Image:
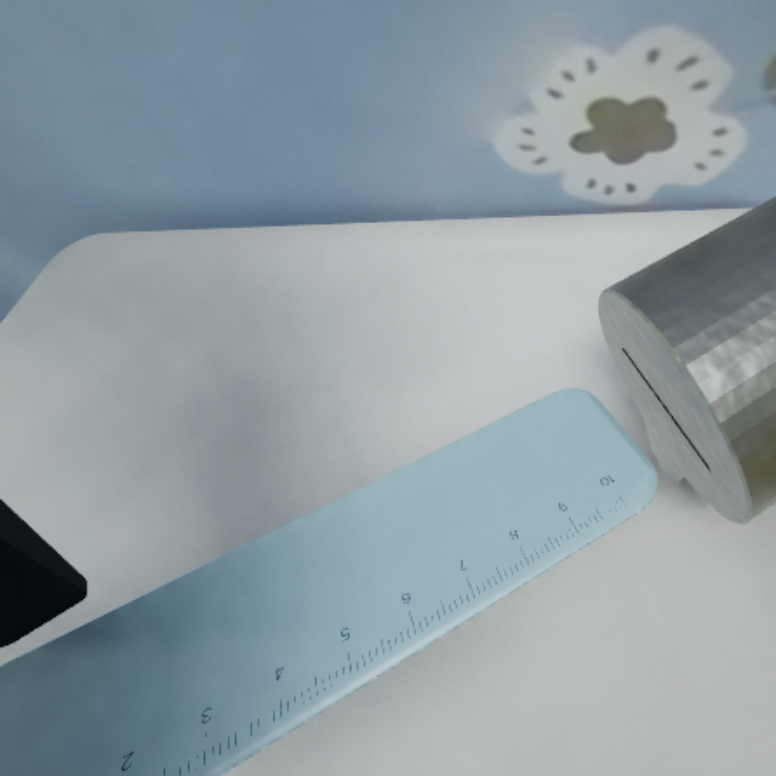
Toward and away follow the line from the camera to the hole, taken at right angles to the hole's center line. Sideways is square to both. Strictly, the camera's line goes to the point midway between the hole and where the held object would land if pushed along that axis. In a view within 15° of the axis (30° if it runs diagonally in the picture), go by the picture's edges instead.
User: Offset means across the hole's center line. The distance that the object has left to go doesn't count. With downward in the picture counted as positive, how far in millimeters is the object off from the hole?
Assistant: -0.8 mm
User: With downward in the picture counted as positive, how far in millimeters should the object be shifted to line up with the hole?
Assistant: +0.8 mm
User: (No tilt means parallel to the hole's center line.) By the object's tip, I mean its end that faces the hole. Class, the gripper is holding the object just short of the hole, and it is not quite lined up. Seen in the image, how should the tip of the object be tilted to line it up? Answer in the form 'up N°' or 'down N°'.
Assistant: up 3°
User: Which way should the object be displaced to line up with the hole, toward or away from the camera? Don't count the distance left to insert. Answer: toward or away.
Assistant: away
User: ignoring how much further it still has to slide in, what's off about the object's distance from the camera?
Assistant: it's too close
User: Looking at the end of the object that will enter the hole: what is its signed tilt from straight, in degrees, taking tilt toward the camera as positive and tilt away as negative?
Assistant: -9°
